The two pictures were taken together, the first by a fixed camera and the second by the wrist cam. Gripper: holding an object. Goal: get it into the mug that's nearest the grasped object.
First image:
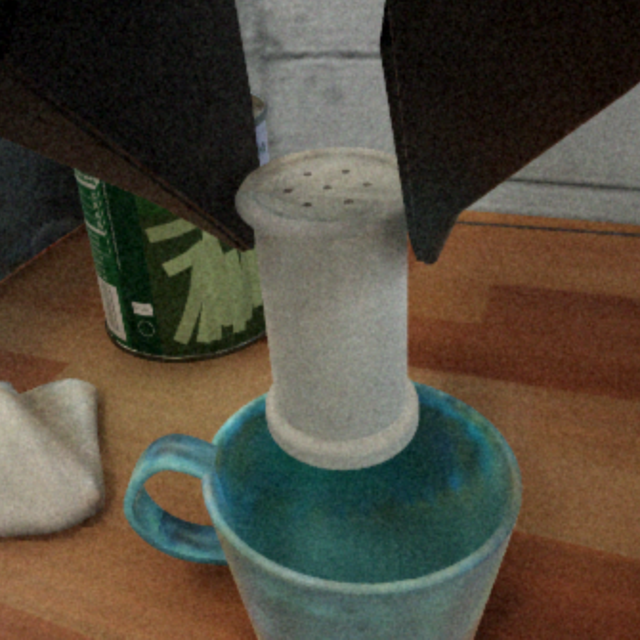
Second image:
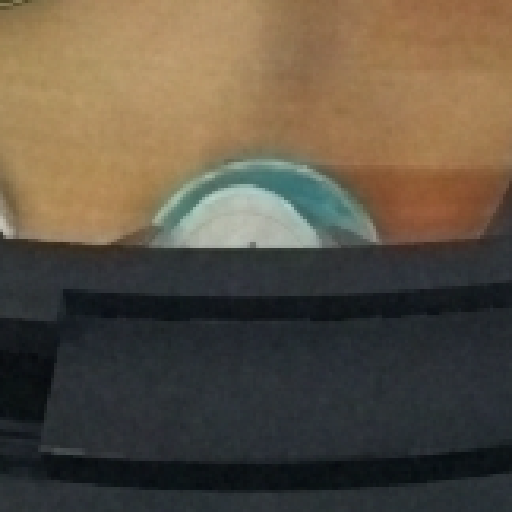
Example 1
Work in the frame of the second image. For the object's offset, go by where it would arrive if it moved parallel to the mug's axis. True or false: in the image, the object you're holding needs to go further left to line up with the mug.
False
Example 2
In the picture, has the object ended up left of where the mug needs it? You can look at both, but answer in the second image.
Yes
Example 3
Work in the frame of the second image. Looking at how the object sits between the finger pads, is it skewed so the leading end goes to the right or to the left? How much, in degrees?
Unclear from this view: somewhere between 18 degrees left and 61 degrees right. A closer look or another angle would help.
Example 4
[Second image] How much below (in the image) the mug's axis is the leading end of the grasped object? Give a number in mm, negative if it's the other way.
-8
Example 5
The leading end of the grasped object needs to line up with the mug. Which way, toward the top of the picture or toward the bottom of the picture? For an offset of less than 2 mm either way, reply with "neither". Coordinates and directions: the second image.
down
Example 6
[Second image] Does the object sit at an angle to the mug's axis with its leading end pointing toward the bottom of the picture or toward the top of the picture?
up
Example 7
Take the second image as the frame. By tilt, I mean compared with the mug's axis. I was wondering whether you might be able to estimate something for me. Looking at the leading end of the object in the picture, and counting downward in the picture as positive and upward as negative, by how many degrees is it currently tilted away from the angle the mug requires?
-5°
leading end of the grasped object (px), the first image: (341, 416)
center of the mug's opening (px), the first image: (355, 462)
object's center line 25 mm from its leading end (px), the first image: (335, 314)
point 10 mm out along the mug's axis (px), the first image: (353, 420)
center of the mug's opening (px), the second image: (261, 280)
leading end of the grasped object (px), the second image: (243, 246)
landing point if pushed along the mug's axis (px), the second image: (243, 246)
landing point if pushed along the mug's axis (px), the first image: (342, 431)
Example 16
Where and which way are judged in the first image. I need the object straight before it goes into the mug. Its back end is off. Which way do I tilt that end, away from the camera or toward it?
Away from the camera.
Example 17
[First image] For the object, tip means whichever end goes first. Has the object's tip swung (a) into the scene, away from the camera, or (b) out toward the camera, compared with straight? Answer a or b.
a
